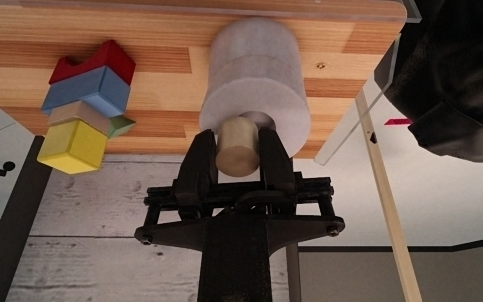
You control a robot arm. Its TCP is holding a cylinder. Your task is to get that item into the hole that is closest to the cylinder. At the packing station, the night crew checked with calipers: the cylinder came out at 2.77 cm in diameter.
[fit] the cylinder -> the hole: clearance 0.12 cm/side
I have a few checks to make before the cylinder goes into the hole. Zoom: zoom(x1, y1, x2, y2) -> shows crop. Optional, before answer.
zoom(190, 70, 310, 190)
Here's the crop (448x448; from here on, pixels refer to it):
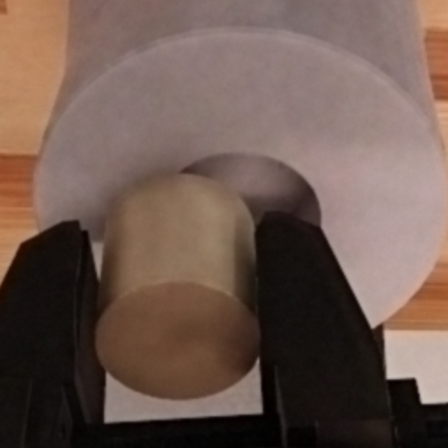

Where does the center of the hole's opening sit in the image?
x=239, y=220

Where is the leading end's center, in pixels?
x=180, y=233

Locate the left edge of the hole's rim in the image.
x=157, y=213

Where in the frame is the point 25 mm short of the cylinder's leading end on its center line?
x=178, y=325

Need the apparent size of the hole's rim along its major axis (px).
163 px

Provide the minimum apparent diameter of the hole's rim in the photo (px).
129 px

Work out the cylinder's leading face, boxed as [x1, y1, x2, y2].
[105, 172, 254, 289]

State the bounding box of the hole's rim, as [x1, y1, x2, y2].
[157, 152, 320, 281]

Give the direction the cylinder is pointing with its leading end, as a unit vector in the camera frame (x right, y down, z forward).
[0.00, -0.67, 0.74]

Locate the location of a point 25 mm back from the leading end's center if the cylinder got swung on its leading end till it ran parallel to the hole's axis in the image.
x=168, y=325

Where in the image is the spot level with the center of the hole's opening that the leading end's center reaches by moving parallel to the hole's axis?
x=180, y=229

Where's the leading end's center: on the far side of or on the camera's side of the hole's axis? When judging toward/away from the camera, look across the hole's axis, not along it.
Far side

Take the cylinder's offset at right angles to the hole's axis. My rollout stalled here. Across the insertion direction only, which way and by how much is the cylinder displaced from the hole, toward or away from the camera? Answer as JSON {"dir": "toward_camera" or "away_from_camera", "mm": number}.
{"dir": "away_from_camera", "mm": 3}

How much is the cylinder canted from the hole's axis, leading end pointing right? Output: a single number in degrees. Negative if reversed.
-4
